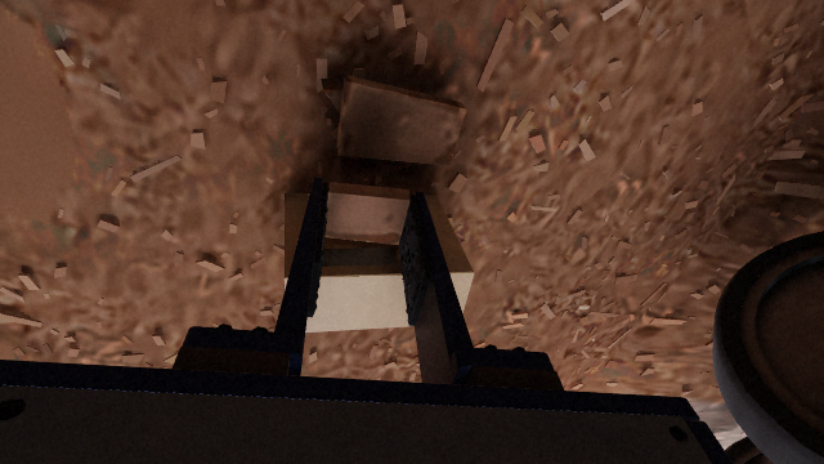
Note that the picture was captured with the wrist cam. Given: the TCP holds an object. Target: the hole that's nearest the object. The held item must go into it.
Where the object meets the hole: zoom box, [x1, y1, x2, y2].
[270, 140, 460, 330]
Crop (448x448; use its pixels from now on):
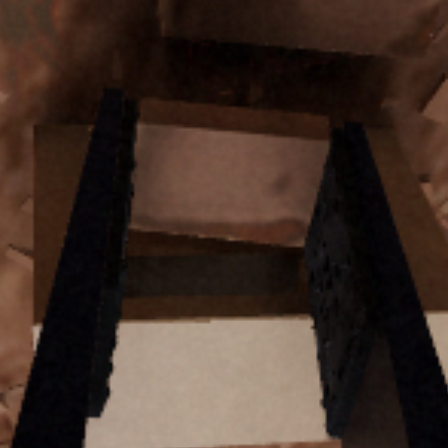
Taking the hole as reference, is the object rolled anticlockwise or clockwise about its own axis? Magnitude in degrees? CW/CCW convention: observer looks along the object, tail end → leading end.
Clockwise, 8.5°
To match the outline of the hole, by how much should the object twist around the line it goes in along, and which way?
Anticlockwise, 8.5°.
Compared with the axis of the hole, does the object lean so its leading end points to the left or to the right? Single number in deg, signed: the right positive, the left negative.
-0.3
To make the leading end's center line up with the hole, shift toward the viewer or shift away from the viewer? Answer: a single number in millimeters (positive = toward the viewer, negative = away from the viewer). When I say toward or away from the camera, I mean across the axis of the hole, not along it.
2.2
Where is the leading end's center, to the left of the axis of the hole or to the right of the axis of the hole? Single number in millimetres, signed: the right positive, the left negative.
0.2
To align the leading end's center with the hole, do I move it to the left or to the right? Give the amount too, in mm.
Left, 0.2 mm
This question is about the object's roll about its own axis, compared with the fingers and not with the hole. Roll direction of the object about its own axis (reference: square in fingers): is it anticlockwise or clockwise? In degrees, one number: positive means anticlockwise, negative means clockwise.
-1.5
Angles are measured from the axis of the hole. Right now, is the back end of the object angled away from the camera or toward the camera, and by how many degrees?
Toward the camera, 2.1 degrees
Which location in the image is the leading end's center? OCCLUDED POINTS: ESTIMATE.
[215, 227]
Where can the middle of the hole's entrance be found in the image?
[209, 274]
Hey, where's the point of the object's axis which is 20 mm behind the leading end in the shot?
[225, 136]
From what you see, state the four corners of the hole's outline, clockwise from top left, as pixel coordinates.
[103, 256], [301, 253], [314, 293], [107, 298]
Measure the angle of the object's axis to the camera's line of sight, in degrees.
52.0°
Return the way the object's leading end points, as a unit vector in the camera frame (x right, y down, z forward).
[-0.15, 0.79, 0.60]
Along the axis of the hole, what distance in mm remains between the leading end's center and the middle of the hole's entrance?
9.4 mm
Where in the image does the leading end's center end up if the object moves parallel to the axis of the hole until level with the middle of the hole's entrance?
[211, 267]
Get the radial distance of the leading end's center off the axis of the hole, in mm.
2.2 mm
